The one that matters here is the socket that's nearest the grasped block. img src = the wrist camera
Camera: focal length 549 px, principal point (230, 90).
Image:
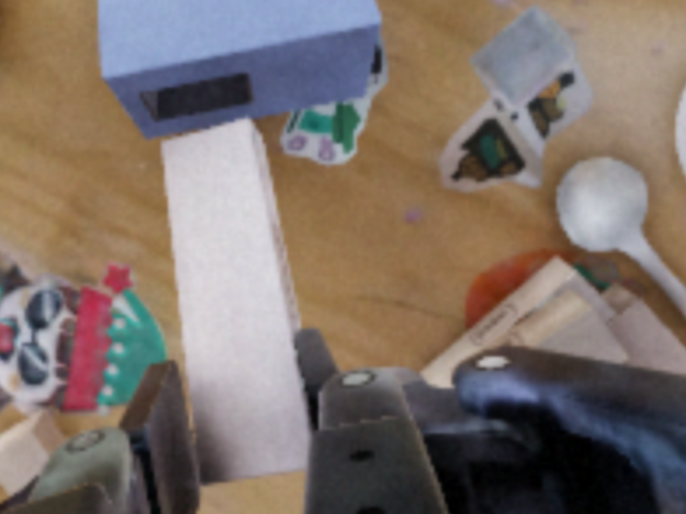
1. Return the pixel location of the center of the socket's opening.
(199, 98)

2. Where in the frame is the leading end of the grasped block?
(212, 138)

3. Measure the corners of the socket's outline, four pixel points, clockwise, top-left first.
(142, 93), (244, 73), (250, 102), (158, 120)

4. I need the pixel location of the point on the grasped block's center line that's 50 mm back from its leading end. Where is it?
(244, 337)

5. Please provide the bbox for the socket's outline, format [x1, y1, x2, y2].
[142, 73, 250, 120]

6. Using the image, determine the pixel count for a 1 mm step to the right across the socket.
3.6

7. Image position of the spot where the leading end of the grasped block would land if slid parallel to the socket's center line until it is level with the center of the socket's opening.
(206, 99)

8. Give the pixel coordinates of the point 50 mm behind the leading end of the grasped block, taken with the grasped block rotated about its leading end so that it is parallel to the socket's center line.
(242, 338)

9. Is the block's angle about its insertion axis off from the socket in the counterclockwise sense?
Yes.

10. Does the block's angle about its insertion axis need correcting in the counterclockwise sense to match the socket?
No.

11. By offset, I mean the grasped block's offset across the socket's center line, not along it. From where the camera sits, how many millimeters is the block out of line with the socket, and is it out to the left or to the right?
2.1 mm, to the right

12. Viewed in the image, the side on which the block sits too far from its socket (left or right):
Right

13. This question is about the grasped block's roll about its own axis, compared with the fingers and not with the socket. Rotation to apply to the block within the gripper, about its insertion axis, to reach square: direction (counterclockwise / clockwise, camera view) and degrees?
clockwise, 11.1°

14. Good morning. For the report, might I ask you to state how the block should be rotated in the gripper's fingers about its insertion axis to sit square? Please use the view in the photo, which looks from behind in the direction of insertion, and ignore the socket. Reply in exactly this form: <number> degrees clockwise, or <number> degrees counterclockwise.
11.1 degrees clockwise

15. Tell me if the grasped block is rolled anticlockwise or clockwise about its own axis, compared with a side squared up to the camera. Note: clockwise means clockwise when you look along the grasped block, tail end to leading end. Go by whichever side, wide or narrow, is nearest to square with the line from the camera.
anticlockwise
